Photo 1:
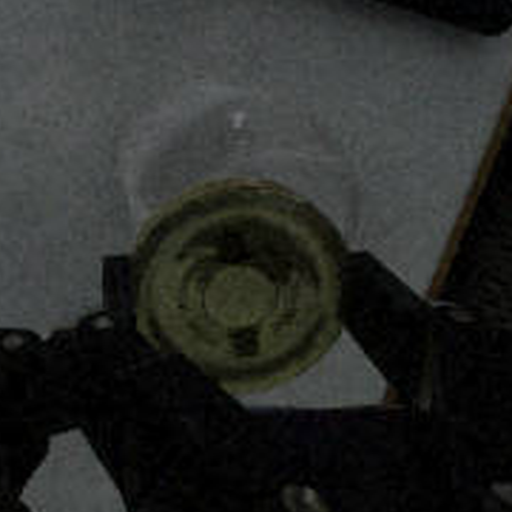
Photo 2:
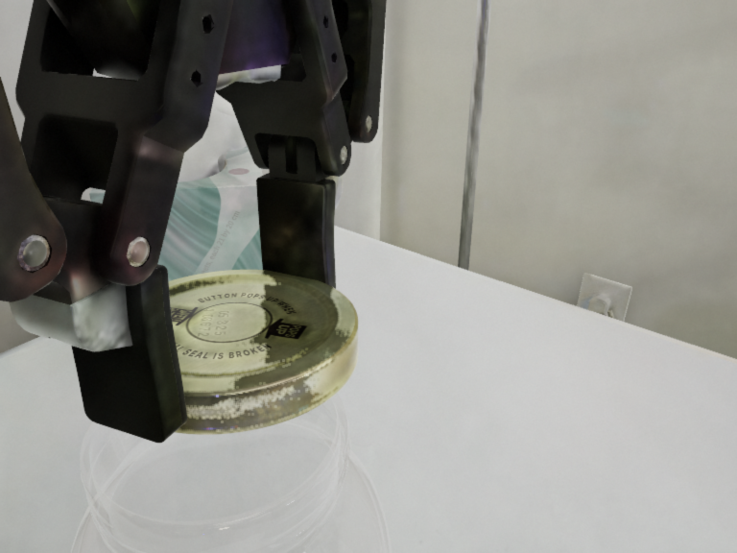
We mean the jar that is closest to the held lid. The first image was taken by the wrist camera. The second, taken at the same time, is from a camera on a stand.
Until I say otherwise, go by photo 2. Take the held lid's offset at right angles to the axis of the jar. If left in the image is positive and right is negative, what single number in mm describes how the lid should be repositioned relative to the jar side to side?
+6 mm
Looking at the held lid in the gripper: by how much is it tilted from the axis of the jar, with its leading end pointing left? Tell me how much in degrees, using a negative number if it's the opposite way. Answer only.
1
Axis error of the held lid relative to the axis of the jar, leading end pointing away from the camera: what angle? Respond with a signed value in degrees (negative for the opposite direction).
-4
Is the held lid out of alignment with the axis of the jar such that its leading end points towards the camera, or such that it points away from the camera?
Towards
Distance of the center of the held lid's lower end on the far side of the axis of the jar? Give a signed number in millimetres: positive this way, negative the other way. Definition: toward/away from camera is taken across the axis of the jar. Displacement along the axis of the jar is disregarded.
20
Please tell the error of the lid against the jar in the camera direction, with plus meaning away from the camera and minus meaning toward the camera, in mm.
+20 mm
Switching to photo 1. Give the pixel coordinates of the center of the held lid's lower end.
(231, 281)
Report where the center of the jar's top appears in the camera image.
(290, 246)
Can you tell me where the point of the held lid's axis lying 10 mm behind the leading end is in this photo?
(238, 296)
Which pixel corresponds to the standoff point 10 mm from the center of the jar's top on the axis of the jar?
(304, 258)
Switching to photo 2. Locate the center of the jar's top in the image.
(218, 422)
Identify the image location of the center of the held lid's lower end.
(234, 354)
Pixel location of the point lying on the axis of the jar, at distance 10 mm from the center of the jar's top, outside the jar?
(213, 388)
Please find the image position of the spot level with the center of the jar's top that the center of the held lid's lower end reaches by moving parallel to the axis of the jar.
(235, 367)
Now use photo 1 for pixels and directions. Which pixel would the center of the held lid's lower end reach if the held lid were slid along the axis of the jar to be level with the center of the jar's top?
(227, 275)
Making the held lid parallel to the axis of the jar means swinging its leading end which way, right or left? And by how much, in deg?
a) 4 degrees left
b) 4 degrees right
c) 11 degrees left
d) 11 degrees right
a
